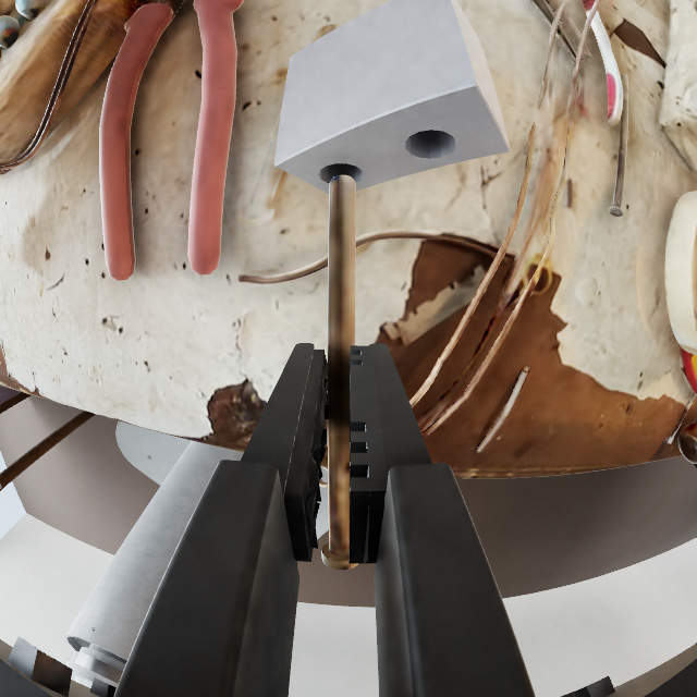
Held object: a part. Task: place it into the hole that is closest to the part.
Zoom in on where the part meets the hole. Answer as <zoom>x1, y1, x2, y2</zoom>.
<zoom>200, 100, 480, 380</zoom>
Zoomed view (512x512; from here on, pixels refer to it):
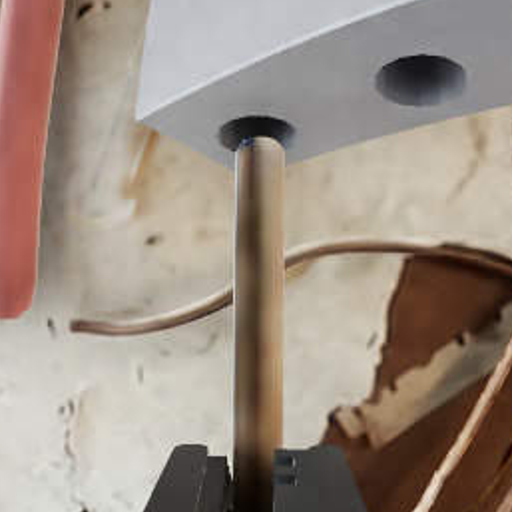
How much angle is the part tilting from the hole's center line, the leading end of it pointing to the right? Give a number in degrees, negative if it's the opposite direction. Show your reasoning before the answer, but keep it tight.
Leading end at (260, 143)
30 mm back along its center line: (257, 393)
If it were straight, that would be at (254, 391)
The difference has a component of 2.9 px to the right
At about 9.18 px/mm, that's 2.9 / 9.18 = 0.3 mm
Its back end leans asin(0.3 / 30) = 1° that way, so its leading end points to the left
So: -1
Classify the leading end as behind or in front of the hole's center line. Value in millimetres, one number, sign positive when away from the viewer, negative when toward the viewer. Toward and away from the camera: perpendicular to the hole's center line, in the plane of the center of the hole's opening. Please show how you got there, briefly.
Leading end at (260, 143), hole at (257, 136)
Gap along the axis ≈ 5.4 mm
Pushed straight in, it lands at (261, 106)
Its miss has a component of 30.1 px toward the viewer
Scale that way ≈ 4.04 px/mm
Offset = 30.1 / 4.04 = 7.5 mm
So: -7.5
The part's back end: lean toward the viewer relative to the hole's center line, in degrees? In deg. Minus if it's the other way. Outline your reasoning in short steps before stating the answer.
If it were straight, the part would be seen about 60° from end-on
It's seen about 65° from end-on
Its back end leans 65 - 60 = 5° away from the viewer, so its leading end points toward the viewer
So: -5
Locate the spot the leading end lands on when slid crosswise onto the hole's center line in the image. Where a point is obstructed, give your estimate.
(256, 171)
